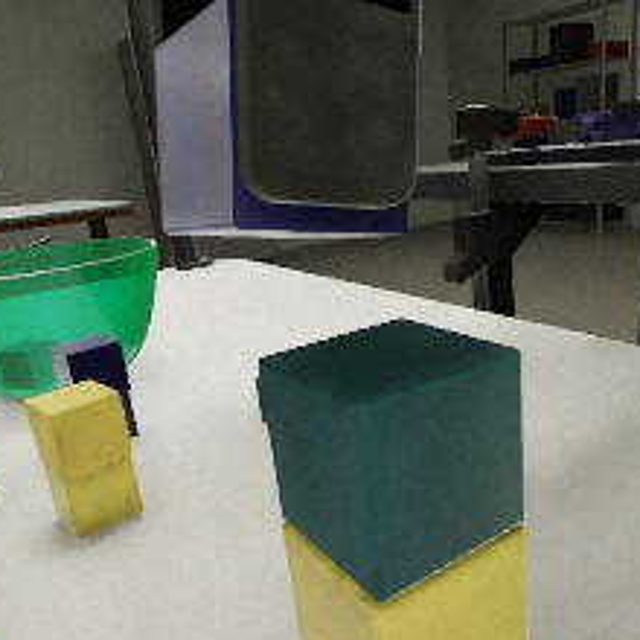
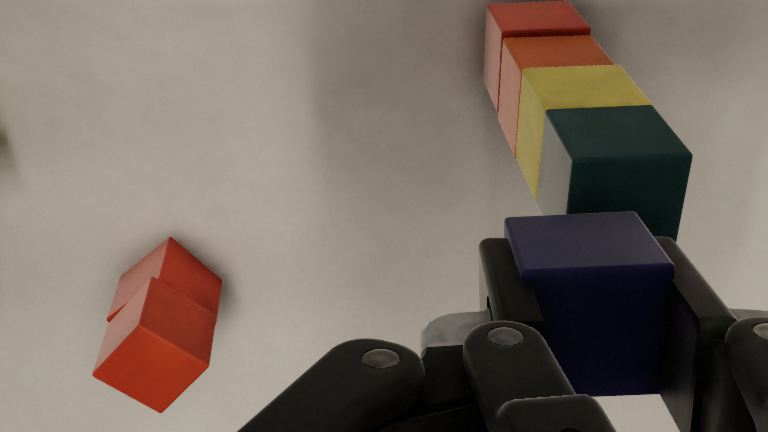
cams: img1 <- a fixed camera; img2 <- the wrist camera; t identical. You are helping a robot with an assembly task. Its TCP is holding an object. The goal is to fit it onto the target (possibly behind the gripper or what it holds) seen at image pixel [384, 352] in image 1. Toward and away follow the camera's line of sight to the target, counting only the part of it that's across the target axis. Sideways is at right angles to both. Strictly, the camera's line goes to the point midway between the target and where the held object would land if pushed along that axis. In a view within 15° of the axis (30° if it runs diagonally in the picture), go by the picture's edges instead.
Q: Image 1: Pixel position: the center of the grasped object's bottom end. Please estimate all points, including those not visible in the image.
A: (282, 235)

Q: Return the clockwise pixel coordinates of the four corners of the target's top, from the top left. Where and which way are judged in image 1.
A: (253, 356), (402, 315), (526, 347), (356, 409)

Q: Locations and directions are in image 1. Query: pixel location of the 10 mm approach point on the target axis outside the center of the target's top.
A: (377, 277)

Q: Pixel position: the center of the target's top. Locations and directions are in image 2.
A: (626, 210)

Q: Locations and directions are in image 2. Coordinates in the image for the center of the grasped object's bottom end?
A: (568, 272)

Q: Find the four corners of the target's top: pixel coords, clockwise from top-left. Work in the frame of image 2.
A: (572, 159), (695, 153), (675, 257), (560, 263)

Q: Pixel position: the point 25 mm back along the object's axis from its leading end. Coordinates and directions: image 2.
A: (595, 333)

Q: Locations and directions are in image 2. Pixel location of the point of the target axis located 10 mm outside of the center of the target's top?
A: (641, 235)

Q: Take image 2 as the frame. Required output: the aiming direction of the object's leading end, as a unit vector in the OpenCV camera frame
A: [0.01, -0.36, 0.93]

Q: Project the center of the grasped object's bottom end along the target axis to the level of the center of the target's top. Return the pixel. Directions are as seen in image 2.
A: (550, 231)

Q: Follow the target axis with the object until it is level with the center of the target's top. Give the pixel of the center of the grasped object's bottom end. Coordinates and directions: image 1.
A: (296, 337)

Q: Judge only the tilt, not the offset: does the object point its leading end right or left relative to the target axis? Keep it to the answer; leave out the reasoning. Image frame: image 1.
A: Left

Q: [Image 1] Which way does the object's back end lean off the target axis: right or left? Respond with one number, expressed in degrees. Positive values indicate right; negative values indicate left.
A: +6

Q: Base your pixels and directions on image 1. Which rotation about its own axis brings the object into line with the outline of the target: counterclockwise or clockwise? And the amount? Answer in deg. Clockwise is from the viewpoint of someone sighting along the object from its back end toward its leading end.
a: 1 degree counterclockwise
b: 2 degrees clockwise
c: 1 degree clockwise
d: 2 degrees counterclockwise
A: b

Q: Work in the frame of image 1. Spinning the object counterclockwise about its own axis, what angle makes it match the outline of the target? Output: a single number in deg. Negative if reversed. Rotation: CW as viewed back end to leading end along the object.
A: -2

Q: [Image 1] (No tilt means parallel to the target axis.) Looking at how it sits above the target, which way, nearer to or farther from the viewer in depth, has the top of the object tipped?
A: Away from the viewer

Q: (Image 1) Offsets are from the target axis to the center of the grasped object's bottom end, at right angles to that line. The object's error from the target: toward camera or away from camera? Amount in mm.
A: Away from camera, 11.5 mm.

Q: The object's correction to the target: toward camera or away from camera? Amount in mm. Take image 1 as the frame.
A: Toward camera, 11.5 mm.

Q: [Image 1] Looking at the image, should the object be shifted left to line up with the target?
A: No

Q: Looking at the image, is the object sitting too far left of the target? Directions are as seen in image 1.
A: Yes
